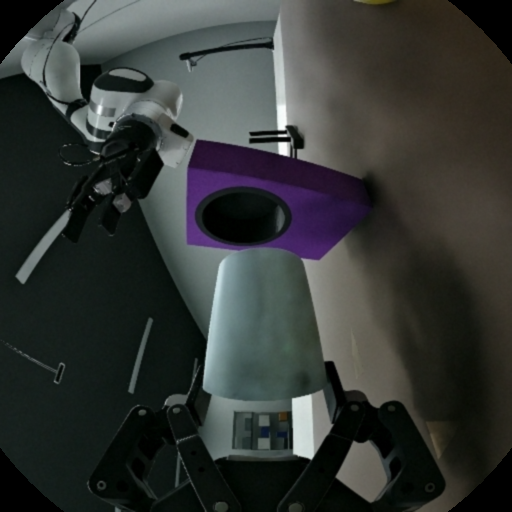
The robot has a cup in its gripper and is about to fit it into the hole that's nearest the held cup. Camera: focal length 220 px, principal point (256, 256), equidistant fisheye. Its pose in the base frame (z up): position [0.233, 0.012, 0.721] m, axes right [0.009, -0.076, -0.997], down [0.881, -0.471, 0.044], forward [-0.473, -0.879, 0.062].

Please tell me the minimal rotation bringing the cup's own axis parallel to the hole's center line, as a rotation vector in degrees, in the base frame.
[0, 0, 5]

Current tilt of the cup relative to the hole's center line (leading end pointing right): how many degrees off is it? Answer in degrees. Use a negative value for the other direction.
-1

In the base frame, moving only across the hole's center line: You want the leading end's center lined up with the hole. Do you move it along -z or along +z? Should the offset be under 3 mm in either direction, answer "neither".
+z

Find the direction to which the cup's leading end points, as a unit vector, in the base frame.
[-1.00, 0.09, 0.00]

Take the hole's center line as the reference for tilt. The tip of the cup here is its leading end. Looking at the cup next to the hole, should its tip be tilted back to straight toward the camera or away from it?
Its tip should be tilted back away from the camera.

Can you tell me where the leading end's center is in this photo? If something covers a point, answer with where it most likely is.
(261, 262)

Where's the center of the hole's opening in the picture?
(243, 221)

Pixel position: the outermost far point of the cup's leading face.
(260, 274)

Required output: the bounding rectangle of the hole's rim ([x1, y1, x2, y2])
[201, 192, 284, 243]

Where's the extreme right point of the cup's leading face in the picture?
(299, 261)

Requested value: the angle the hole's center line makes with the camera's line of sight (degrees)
53 degrees

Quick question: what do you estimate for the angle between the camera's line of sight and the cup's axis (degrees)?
69 degrees

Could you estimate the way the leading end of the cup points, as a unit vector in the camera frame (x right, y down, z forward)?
[-0.02, -0.92, 0.39]

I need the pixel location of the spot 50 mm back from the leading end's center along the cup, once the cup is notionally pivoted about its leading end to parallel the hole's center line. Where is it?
(263, 335)

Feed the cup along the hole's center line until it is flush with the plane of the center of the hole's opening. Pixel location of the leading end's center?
(260, 220)
